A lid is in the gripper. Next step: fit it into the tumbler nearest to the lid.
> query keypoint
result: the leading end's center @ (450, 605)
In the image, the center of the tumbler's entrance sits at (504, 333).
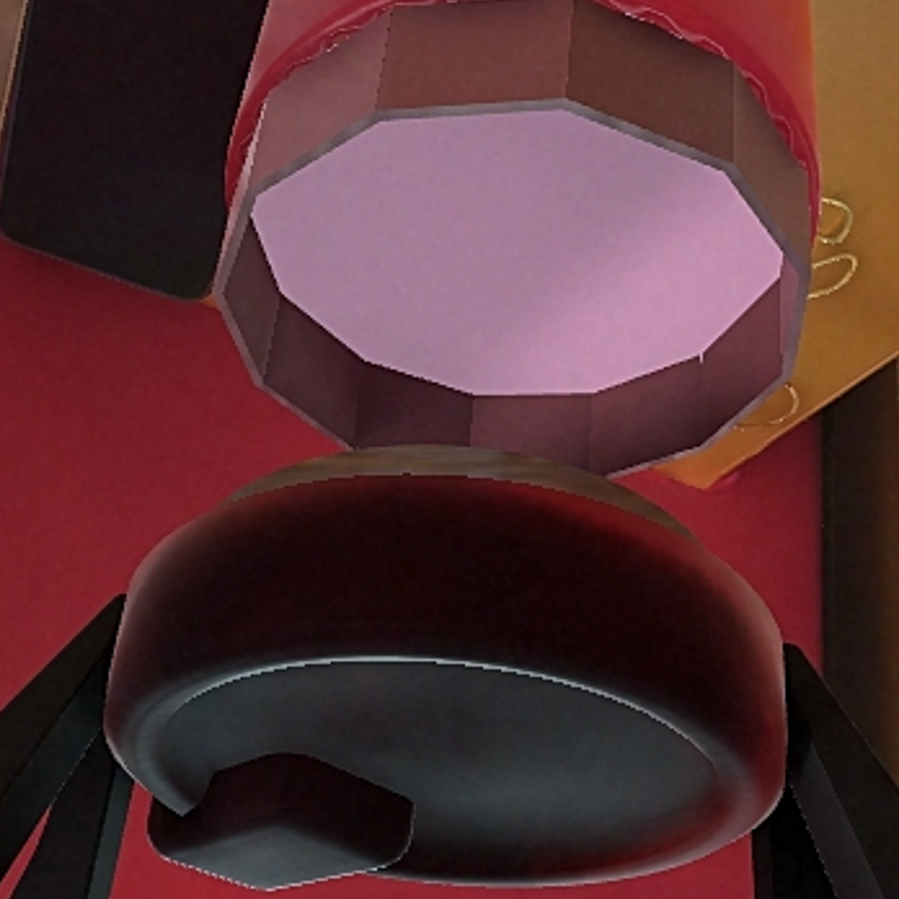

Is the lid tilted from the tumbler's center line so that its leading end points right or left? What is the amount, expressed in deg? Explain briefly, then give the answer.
Leading end at (450, 605)
30 mm back along its center line: (430, 816)
If it were straight, that would be at (429, 820)
The difference has a component of 1.5 px right
At about 8.04 px/mm, that's 1.5 / 8.04 = 0.2 mm
Its tail end leans asin(0.2 / 30) = 0° that way
=> 0 degrees
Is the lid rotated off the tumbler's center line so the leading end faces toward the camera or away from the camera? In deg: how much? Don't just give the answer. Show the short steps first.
If it were straight, the lid would be seen about 64° from end-on
It's seen about 61° from end-on
Its tail end leans 64 - 61 = 3° toward the camera, so its leading end points away from the camera
=> Away, 3 degrees
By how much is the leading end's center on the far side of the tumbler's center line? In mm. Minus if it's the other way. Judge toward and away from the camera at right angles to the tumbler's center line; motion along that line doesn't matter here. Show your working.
Leading end at (450, 605), tumbler at (504, 333)
Gap along the axis ≈ 32.1 mm
Pushed straight in, it lands at (470, 409)
Its miss has a component of 78.2 px away from the camera
Scale that way ≈ 4.36 px/mm
Offset = 78.2 / 4.36 = 17.9 mm
=> 17.9
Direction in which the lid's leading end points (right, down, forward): [0.11, -0.88, 0.47]
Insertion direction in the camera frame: [0.11, -0.90, 0.42]
